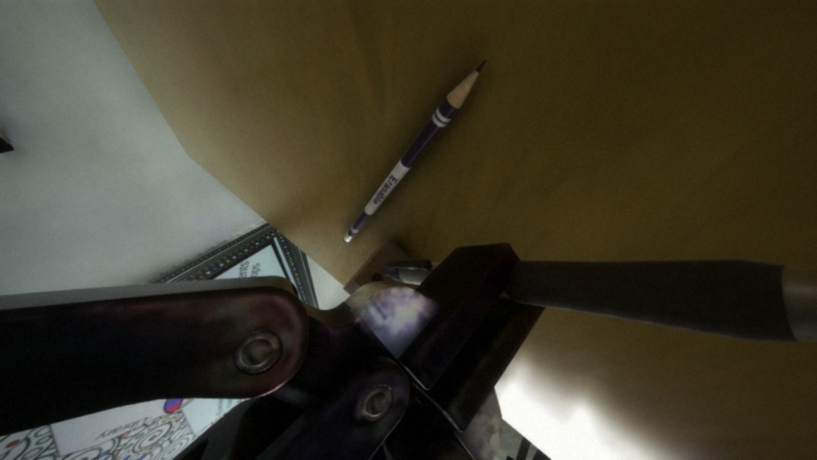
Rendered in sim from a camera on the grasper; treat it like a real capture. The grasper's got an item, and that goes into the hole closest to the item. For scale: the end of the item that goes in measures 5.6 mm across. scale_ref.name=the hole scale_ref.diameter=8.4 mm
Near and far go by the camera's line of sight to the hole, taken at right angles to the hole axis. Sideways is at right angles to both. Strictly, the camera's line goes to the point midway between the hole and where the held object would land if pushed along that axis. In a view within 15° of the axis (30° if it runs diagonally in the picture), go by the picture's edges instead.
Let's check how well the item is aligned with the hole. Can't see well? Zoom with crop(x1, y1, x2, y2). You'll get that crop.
crop(310, 220, 410, 320)
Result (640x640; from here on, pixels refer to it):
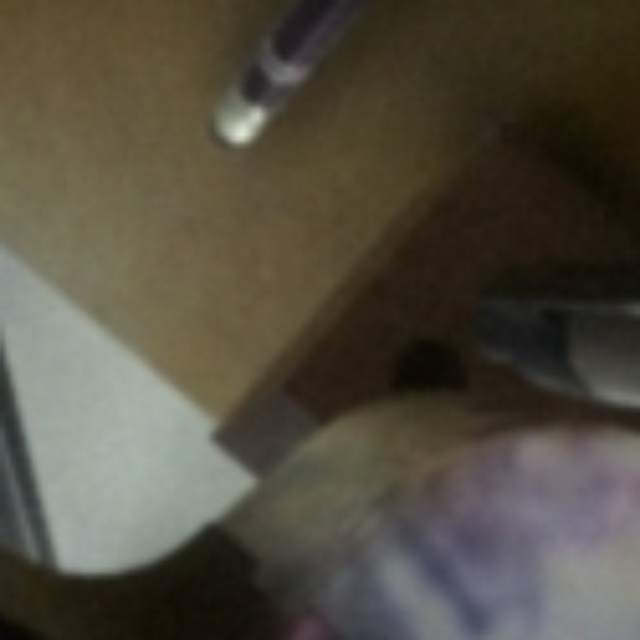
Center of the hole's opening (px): (428, 377)
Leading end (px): (499, 327)
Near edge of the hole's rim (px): (395, 396)
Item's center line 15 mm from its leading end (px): (573, 332)
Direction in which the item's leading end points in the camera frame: [-0.46, 0.12, 0.88]
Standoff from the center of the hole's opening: 34 mm
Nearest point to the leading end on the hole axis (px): (563, 302)
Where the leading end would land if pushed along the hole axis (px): (371, 400)
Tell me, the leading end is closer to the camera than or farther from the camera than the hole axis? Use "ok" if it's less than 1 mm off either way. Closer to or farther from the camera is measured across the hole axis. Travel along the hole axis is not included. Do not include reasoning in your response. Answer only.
Closer
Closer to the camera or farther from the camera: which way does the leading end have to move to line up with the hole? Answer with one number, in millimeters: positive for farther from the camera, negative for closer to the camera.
7
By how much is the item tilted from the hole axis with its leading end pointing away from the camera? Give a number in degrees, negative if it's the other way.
7
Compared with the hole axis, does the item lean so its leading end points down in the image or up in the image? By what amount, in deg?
13° up
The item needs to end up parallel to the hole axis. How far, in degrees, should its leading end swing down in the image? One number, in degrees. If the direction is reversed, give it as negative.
13
